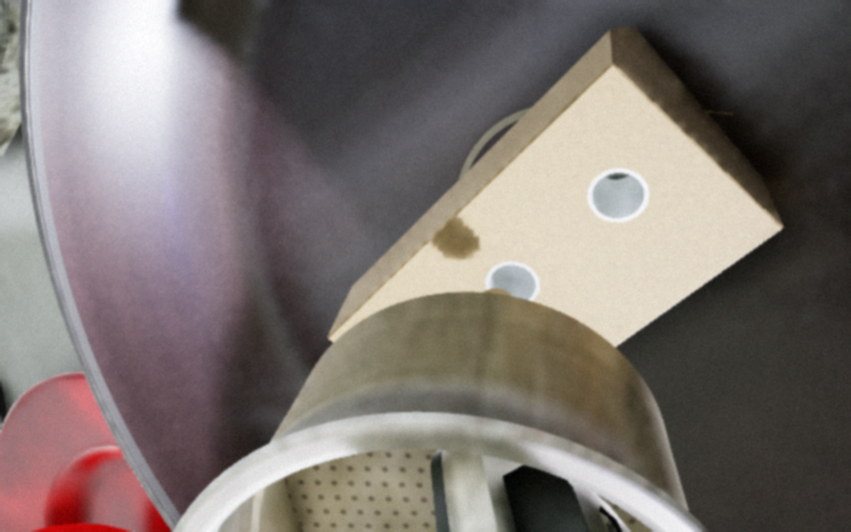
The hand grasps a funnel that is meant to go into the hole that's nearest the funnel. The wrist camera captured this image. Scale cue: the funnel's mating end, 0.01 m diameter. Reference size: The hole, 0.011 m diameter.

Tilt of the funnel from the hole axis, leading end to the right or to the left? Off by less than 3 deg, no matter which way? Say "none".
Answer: none
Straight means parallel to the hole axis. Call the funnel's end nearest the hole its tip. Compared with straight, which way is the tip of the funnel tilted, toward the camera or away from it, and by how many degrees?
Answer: Away from the camera, 10°
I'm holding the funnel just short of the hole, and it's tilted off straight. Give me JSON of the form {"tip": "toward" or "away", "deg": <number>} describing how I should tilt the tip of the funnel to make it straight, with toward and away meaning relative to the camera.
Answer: {"tip": "toward", "deg": 10}
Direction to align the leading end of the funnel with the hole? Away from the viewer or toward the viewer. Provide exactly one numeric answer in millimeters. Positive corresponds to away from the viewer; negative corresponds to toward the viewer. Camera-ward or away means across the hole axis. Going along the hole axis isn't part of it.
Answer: 0
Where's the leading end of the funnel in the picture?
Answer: [495, 308]
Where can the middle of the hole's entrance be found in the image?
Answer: [512, 284]
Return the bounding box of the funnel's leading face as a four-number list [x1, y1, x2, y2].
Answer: [474, 288, 518, 328]
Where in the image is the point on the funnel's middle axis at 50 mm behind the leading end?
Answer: [478, 437]
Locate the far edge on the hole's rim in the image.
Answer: [509, 303]
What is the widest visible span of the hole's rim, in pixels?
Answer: 46 px
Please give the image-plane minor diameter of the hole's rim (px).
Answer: 38 px
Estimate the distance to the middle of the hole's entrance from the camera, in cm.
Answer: 18.1 cm
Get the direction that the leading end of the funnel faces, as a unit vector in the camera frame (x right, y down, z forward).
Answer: [0.14, -0.38, 0.91]
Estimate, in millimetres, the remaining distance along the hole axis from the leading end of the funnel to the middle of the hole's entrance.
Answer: 11 mm
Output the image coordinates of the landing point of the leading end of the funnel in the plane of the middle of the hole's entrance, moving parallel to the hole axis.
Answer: [501, 282]
